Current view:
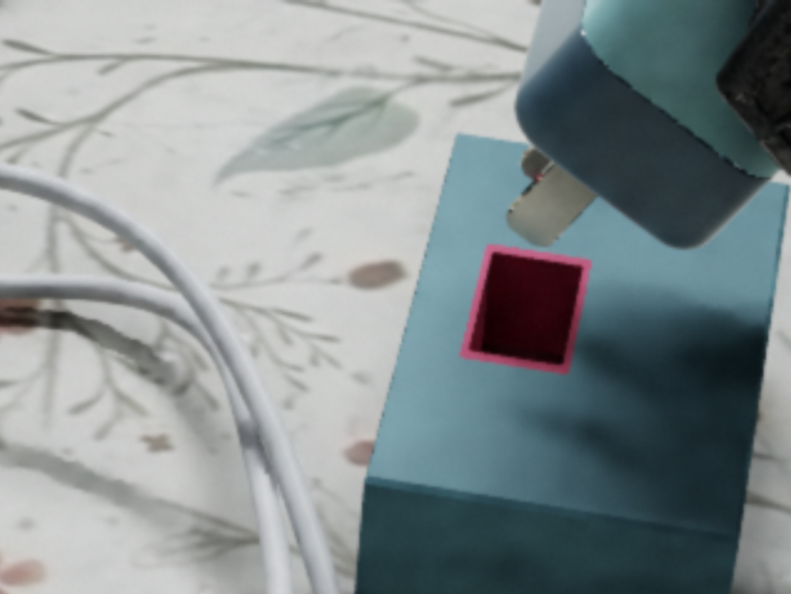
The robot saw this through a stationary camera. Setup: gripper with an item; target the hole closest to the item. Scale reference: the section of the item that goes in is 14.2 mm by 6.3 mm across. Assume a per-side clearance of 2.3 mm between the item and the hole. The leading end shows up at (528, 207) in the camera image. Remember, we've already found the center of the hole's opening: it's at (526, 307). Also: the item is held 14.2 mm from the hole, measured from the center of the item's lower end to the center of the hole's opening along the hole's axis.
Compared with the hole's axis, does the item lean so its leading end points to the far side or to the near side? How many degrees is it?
5° to the near side
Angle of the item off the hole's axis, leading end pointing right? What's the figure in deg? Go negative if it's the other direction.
-32
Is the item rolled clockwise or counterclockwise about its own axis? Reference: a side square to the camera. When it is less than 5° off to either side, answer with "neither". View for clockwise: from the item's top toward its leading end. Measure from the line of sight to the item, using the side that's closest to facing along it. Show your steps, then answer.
Across its leading end, its midline runs from (507, 191) to (549, 223)
Square to the camera, that would run from (509, 189) to (548, 226)
So it's rolled about 14° counterclockwise
Answer: Counterclockwise
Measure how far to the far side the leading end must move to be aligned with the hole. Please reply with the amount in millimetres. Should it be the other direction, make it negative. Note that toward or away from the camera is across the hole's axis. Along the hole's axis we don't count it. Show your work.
Leading end at (528, 207), hole at (526, 307)
Gap along the axis ≈ 14.2 mm
Pushed straight in, it lands at (517, 305)
Its miss has a component of 1.6 px to the far side
Scale that way ≈ 5.37 px/mm
Offset = 1.6 / 5.37 = 0.3 mm
Answer: -0.3
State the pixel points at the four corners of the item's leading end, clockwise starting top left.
(515, 162), (557, 193), (542, 254), (499, 222)
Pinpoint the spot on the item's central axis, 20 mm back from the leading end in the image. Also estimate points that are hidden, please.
(638, 90)
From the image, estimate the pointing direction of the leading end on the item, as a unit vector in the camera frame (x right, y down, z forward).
[-0.59, 0.61, 0.52]
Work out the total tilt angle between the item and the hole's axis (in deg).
32
